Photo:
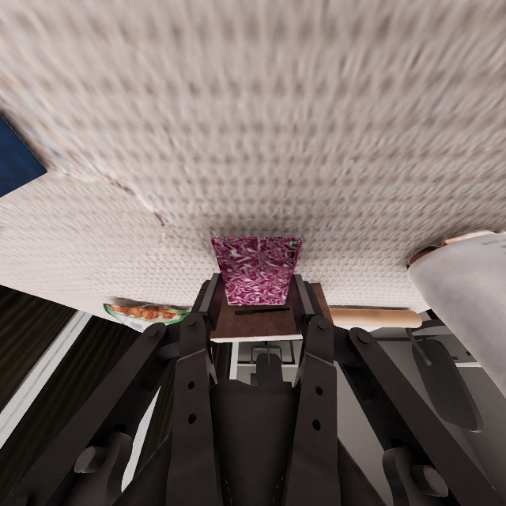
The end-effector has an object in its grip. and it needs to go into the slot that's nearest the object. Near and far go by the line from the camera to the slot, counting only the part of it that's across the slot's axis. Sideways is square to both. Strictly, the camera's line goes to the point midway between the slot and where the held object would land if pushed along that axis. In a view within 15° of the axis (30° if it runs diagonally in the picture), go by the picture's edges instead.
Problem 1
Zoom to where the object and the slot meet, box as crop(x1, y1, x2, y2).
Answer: crop(190, 230, 320, 360)
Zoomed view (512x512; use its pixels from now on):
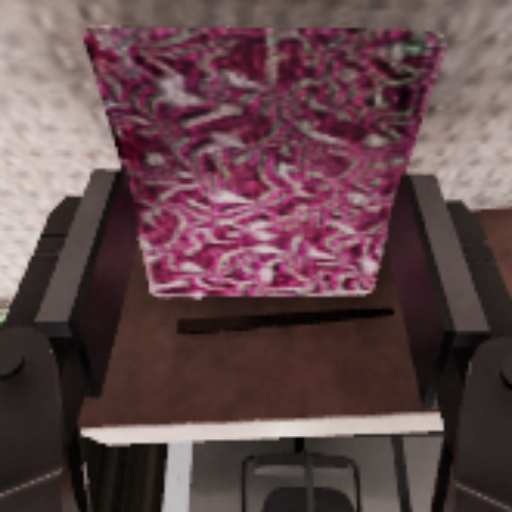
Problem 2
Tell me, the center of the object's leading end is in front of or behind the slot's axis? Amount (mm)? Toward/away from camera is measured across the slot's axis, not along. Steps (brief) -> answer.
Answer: Leading end at (262, 295), slot at (282, 321)
Gap along the axis ≈ 13.7 mm
Pushed straight in, it lands at (269, 312)
Its miss has a component of 13.7 px away from the viewer
Scale that way ≈ 3.69 px/mm
Offset = 13.7 / 3.69 = 3.7 mm
=> behind, 3.7 mm
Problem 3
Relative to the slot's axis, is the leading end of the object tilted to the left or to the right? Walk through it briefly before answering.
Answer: Leading end at (262, 295)
50 mm back along its center line: (262, 176)
If it were straight, that would be at (221, 205)
The difference has a component of 49.6 px to the right
At about 5.14 px/mm, that's 49.6 / 5.14 = 9.6 mm
Its tail end leans asin(9.6 / 50) = 11° that way, so its leading end points to the left
=> left
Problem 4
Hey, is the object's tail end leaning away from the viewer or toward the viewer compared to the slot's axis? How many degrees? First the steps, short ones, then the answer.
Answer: Leading end at (262, 295)
50 mm back along its center line: (262, 176)
If it were straight, that would be at (221, 205)
The difference has a component of 11.8 px away from the viewer
At about 4.48 px/mm, that's 11.8 / 4.48 = 2.6 mm
Its tail end leans asin(2.6 / 50) = 3° that way, so its leading end points toward the viewer
=> away, 3°
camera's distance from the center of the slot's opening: 17.0 cm
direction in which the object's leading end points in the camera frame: [0.02, 0.72, 0.70]
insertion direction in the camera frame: [0.18, 0.62, 0.77]
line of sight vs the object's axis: 26°
